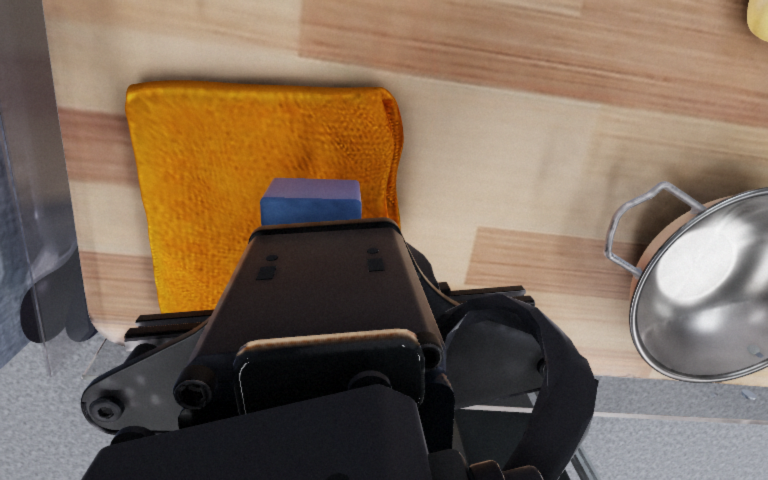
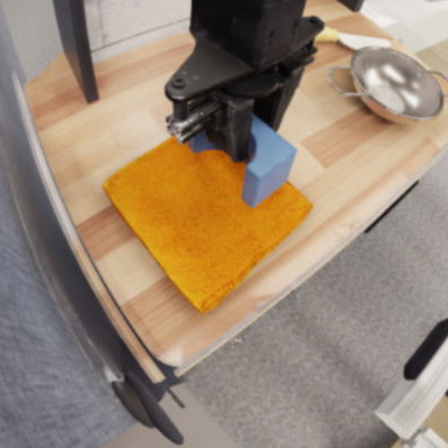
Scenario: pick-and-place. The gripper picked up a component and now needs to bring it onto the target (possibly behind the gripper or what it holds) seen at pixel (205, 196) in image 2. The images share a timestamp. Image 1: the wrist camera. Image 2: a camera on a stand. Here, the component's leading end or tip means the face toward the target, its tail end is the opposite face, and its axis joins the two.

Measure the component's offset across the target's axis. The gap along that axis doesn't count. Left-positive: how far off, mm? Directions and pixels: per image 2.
-17 mm
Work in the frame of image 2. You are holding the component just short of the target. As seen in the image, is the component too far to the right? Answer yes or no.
Yes
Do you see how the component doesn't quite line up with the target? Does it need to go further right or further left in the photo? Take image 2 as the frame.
It needs to go further left.
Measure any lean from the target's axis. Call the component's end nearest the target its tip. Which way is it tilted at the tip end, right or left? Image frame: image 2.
right
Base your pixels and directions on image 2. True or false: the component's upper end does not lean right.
true
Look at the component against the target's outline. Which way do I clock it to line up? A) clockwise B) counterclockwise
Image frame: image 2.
B
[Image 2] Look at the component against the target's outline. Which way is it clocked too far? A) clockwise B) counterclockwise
A
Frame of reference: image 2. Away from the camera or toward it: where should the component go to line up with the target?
Toward it
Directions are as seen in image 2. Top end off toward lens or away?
away
